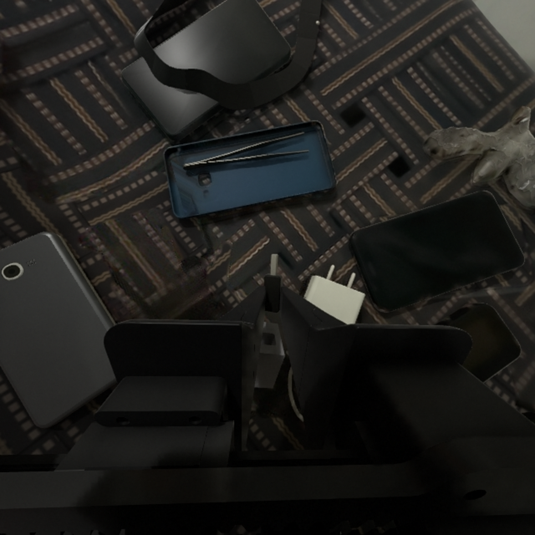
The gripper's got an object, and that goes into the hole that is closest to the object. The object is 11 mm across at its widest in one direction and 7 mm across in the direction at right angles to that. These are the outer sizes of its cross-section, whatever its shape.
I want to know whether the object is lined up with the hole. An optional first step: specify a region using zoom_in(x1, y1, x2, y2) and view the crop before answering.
zoom_in(220, 260, 350, 390)
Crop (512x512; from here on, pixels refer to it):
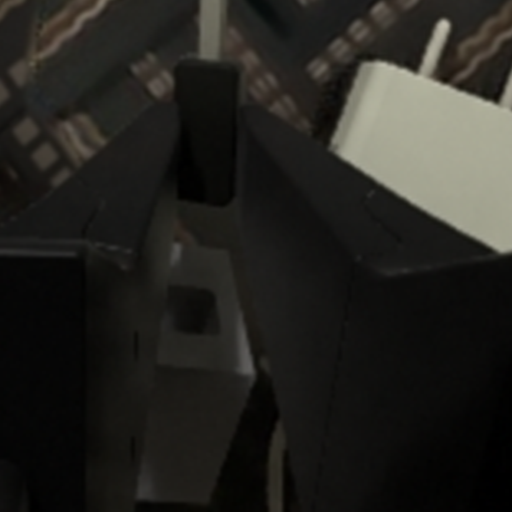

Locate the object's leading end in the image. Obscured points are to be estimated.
[203, 198]

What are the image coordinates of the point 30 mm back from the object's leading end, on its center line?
[212, 21]

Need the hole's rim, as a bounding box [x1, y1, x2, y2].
[134, 279, 222, 337]

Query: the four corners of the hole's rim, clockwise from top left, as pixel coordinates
[134, 279], [214, 289], [222, 337], [135, 327]

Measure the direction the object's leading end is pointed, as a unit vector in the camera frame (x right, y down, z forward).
[-0.04, 0.99, 0.15]

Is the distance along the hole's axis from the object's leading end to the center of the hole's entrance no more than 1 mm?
No

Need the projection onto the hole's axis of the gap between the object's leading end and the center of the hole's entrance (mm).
16.8 mm

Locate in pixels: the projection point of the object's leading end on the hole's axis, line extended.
[201, 227]

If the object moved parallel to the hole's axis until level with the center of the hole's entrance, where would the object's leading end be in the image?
[180, 275]

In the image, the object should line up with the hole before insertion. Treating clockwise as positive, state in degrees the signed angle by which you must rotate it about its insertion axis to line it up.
-25°

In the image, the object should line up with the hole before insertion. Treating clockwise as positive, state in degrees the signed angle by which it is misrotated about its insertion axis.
+25°

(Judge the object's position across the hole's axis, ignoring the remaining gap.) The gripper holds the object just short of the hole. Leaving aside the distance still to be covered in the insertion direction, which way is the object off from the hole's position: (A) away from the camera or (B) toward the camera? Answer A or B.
A

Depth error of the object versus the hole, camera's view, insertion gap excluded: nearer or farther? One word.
farther

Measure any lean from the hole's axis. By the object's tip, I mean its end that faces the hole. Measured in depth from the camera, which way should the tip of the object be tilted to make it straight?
Away from the camera

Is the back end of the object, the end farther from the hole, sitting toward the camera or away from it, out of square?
Away from it

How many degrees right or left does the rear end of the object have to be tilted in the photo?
13° right.

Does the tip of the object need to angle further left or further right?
Further left

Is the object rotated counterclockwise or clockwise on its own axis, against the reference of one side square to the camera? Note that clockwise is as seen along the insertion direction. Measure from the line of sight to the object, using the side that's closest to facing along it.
Clockwise

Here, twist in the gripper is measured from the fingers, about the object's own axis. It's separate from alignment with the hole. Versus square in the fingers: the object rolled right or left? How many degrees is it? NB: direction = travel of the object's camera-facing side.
Left, 21°

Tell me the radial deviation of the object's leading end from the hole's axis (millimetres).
7.8 mm
